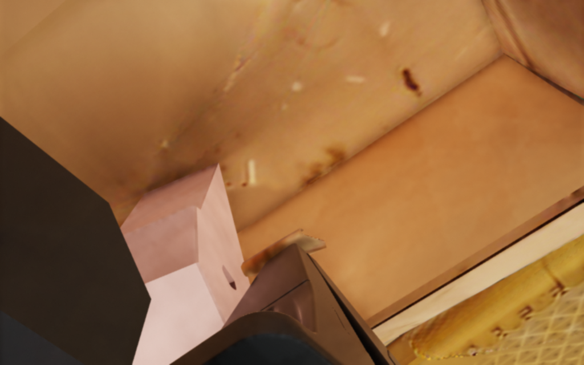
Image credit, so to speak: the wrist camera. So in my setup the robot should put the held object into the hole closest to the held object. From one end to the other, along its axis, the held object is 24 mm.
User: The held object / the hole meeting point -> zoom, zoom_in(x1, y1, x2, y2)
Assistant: zoom_in(190, 190, 340, 340)
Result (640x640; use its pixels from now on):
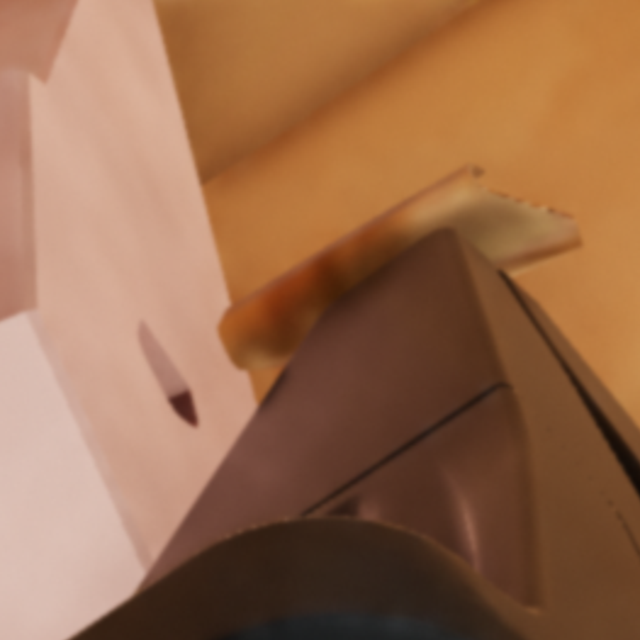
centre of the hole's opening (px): [168, 379]
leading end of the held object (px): [226, 342]
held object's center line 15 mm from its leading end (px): [438, 254]
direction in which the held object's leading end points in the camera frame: [-0.90, 0.40, 0.20]
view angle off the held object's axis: 71°
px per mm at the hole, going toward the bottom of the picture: 15.8
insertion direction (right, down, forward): [-0.92, 0.38, 0.10]

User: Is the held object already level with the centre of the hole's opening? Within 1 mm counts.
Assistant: no
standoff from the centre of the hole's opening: 4 mm
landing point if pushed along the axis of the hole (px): [163, 368]

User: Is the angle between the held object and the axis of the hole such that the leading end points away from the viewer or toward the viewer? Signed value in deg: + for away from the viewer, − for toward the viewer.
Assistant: 6

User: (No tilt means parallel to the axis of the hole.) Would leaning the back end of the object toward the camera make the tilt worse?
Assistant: Yes

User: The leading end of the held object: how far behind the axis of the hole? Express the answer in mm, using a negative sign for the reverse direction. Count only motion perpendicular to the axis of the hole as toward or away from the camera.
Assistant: 0

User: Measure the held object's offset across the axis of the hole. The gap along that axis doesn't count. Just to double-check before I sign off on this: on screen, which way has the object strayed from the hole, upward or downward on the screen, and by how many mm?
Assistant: Upward, 1 mm

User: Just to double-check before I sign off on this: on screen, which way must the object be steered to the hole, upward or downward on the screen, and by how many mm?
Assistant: Downward, 1 mm
